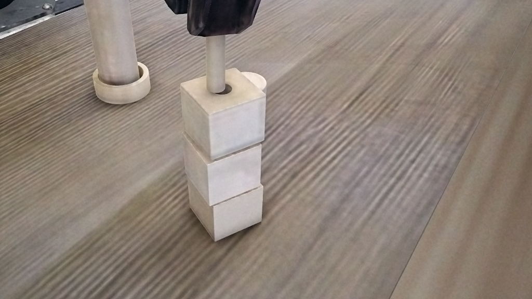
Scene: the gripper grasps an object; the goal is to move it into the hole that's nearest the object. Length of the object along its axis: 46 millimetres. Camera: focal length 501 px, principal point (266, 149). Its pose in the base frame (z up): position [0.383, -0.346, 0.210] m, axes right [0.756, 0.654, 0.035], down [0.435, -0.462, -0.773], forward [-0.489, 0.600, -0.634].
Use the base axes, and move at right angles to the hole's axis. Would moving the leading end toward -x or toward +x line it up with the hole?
+x
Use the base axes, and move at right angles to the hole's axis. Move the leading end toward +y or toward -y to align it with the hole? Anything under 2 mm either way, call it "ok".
+y
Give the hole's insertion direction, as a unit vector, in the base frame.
[0.00, 0.00, -1.00]
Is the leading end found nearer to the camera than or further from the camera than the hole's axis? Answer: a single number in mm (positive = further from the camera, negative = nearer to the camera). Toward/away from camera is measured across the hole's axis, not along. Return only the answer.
-0.6
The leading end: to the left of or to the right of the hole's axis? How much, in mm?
left, 2.8 mm
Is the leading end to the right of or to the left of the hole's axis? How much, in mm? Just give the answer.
left, 2.8 mm
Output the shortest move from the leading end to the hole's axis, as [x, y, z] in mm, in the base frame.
[1.5, 2.4, 0.0]
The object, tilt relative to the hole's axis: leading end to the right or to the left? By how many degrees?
left, 1 degree
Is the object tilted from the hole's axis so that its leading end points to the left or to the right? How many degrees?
left, 1 degree
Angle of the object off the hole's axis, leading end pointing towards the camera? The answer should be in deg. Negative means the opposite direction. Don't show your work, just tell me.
0
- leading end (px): (215, 88)
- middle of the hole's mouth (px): (221, 88)
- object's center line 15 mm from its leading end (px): (215, 59)
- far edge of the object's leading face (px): (215, 83)
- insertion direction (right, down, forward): [-0.04, 0.77, 0.63]
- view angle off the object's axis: 57 degrees
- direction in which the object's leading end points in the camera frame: [-0.06, 0.77, 0.64]
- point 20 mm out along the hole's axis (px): (220, 50)
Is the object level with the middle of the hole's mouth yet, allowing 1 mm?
yes
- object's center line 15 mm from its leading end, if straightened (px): (214, 59)
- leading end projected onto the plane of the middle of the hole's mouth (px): (215, 89)
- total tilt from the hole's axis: 1 degree
